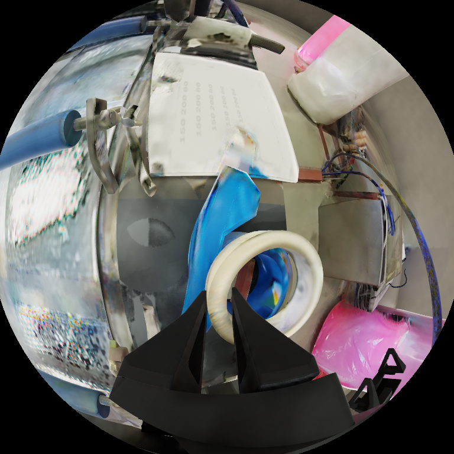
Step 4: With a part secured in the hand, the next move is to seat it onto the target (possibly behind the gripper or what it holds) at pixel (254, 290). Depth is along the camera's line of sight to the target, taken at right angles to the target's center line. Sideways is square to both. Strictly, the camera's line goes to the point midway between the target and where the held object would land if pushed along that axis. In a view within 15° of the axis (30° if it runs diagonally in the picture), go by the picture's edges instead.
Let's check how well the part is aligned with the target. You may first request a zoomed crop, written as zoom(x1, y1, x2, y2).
zoom(160, 200, 330, 370)
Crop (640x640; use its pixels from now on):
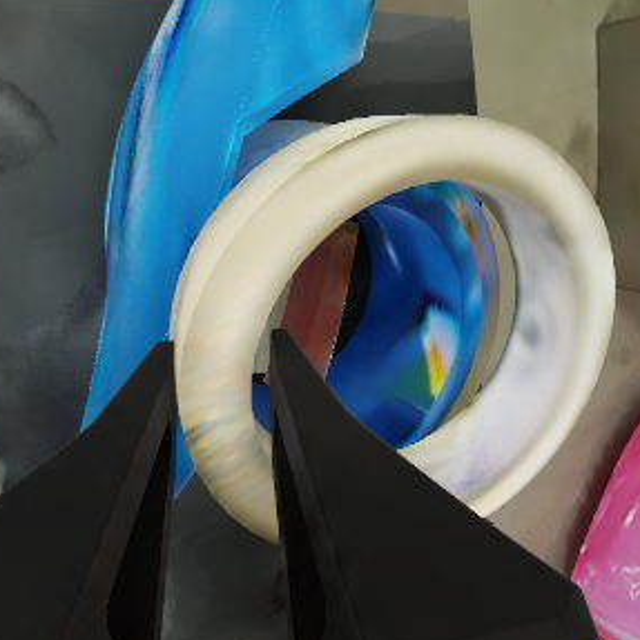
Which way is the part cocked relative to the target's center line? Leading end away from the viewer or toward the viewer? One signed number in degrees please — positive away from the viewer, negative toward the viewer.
0
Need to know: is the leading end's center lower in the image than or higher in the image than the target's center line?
higher
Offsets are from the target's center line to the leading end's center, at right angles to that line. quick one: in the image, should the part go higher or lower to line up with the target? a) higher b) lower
b
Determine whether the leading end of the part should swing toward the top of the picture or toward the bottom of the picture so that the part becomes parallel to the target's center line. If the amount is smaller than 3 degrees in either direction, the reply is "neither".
down
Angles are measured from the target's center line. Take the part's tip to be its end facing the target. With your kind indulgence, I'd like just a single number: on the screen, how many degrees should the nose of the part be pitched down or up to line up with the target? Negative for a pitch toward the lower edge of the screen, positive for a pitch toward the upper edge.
-4°
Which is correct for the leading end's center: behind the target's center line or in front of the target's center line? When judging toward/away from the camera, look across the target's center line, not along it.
in front
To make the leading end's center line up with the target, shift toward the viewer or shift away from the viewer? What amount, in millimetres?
away, 6 mm
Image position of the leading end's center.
(387, 324)
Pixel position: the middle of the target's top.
(355, 342)
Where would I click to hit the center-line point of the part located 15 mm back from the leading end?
(420, 347)
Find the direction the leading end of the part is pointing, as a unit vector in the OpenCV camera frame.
[-0.26, 0.01, 0.96]
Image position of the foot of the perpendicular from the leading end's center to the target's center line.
(387, 362)
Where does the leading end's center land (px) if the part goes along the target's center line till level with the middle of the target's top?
(355, 308)
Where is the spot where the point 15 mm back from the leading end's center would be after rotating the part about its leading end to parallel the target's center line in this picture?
(423, 343)
